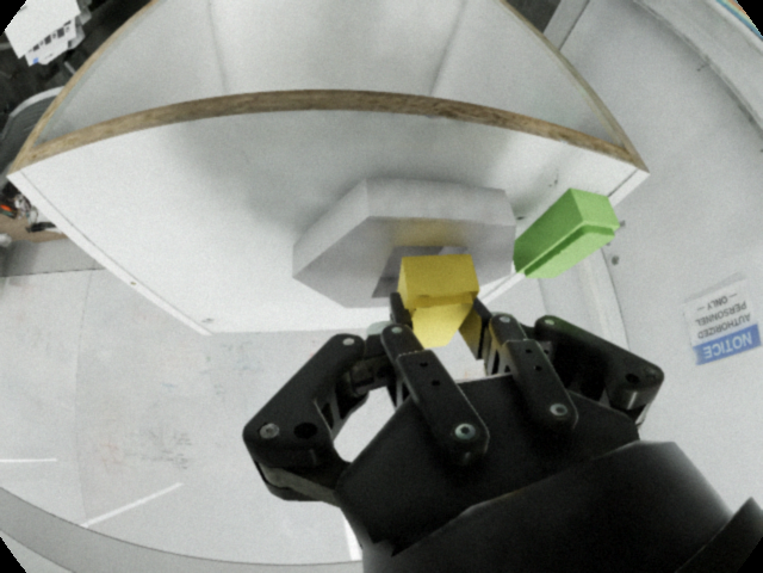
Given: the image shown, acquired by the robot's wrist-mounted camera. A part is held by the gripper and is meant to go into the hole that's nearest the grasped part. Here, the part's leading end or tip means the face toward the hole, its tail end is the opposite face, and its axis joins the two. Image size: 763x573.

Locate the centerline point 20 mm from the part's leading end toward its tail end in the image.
(432, 323)

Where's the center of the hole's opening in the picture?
(412, 276)

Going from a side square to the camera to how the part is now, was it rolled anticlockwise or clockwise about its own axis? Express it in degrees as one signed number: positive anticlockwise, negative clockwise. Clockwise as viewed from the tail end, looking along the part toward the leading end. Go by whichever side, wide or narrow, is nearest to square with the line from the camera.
-13.2

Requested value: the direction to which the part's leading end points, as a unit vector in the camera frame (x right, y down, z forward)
[-0.09, -0.88, 0.48]

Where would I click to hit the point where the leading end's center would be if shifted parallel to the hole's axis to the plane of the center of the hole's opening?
(424, 274)

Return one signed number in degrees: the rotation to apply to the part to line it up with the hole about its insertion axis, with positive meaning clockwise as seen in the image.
8.3

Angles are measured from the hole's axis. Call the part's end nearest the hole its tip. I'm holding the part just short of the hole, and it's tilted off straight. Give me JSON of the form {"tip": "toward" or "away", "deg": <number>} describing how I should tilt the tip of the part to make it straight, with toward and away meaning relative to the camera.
{"tip": "toward", "deg": 7.7}

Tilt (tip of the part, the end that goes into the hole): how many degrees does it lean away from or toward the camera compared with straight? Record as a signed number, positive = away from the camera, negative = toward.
7.7°

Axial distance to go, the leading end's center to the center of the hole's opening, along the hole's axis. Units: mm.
8.5 mm

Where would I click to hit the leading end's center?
(426, 288)

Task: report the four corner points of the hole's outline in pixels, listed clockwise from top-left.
(394, 245), (468, 247), (425, 296), (370, 298)

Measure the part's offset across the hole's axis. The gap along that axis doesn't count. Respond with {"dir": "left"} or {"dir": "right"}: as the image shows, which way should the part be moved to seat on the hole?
{"dir": "left"}

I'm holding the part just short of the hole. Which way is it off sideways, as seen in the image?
Right.
